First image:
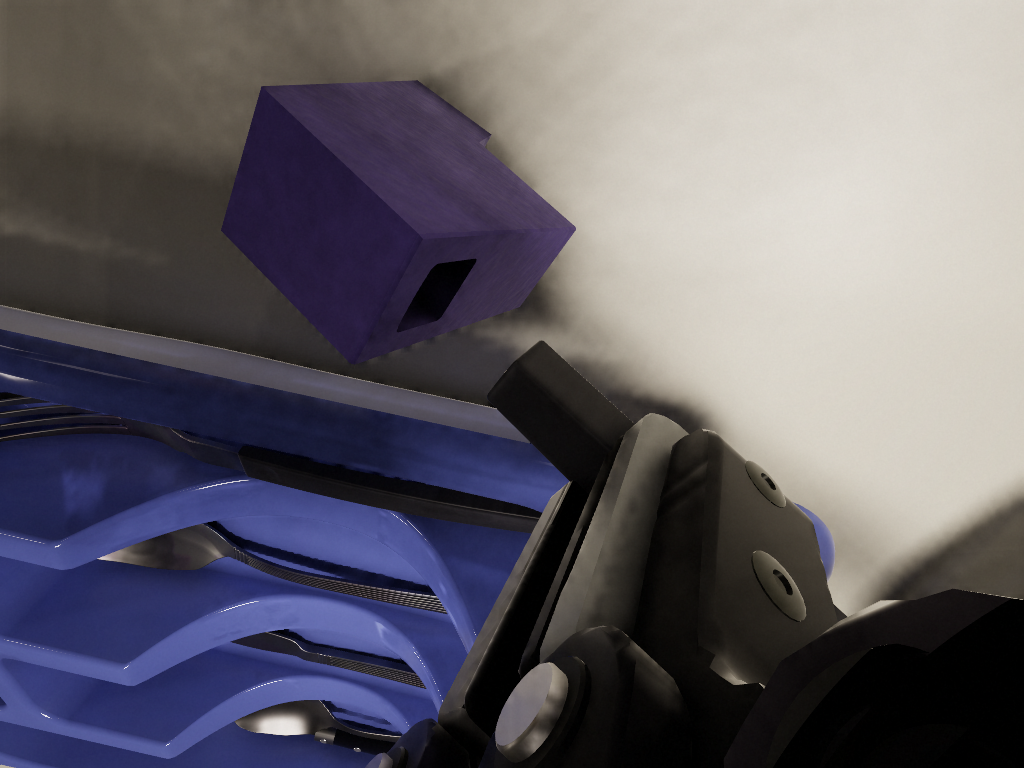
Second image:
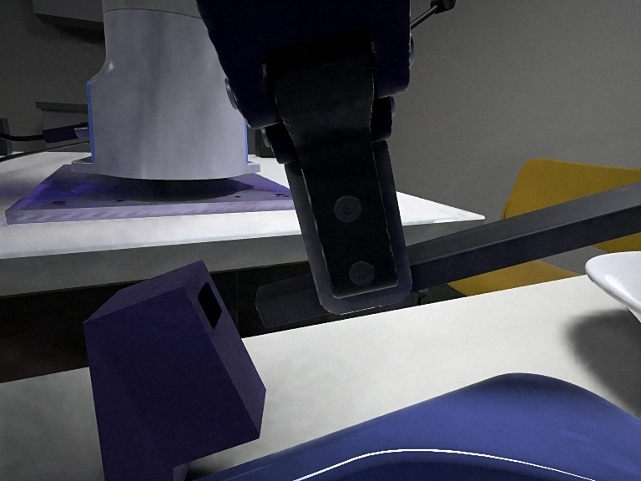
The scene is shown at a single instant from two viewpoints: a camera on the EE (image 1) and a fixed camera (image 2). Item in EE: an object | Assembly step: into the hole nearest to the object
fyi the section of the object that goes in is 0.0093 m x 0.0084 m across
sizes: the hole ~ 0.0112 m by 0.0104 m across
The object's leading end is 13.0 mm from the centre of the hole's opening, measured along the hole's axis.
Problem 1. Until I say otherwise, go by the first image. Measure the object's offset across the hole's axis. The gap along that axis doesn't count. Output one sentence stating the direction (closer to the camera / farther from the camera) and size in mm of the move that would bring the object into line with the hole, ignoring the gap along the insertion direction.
Move it 5.4 mm closer to the camera.
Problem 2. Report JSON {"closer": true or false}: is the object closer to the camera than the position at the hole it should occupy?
{"closer": false}
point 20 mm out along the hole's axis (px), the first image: (547, 401)
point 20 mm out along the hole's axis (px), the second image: (279, 279)
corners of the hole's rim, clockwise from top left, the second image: (206, 279), (222, 311), (213, 331), (196, 296)
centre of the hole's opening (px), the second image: (210, 304)
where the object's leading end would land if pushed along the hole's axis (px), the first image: (447, 305)
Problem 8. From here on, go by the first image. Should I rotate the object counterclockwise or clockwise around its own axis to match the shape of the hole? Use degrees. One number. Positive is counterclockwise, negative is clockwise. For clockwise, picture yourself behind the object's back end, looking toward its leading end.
-9
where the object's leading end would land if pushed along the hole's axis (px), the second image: (215, 323)
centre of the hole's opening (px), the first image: (436, 295)
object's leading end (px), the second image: (261, 307)
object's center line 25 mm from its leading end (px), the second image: (353, 282)
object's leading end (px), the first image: (512, 367)
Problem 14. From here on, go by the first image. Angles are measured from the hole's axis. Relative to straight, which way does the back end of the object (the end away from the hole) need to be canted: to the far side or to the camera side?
Camera side
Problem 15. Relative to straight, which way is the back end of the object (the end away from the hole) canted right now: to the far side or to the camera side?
Far side
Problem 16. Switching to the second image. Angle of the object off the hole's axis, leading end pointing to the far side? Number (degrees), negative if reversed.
0
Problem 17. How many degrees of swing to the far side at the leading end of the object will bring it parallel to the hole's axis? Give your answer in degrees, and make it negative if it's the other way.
0
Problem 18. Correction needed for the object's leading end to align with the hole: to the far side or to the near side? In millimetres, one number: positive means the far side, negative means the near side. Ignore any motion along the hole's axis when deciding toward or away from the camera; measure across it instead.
0.8
